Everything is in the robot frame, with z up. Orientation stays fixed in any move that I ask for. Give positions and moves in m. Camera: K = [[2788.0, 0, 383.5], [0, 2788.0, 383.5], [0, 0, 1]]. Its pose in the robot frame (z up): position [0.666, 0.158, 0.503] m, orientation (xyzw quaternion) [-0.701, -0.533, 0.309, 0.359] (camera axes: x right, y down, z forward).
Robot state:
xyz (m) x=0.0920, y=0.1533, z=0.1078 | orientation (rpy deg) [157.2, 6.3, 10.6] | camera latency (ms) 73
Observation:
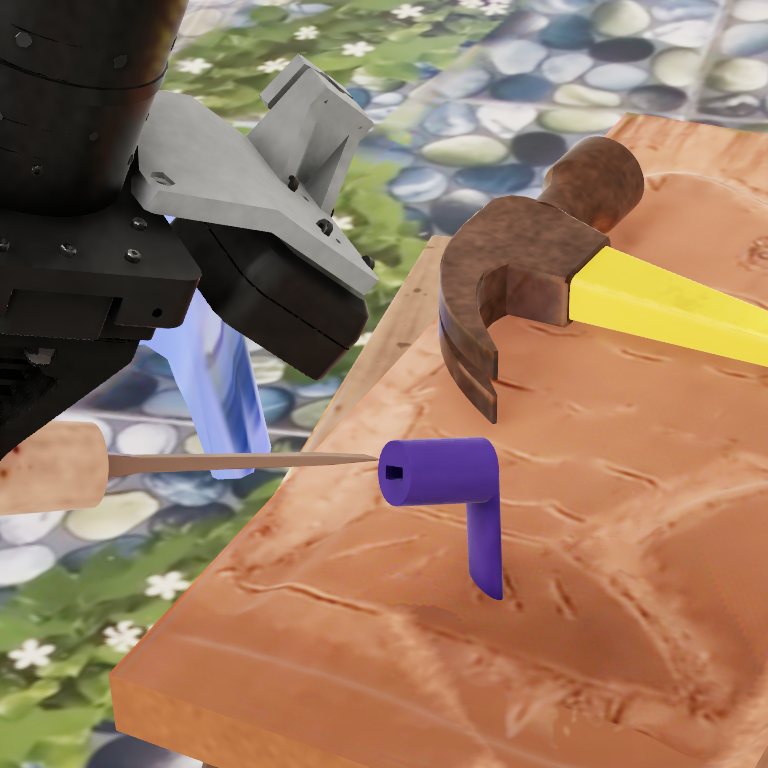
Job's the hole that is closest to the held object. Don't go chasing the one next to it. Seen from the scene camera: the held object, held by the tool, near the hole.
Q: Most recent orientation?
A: [157.2, 6.3, 10.6]
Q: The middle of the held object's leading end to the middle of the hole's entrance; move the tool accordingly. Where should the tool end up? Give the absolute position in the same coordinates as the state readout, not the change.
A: x=0.0927, y=0.1591, z=0.1018
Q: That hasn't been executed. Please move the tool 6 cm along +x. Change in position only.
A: x=0.0600, y=0.0000, z=0.0000
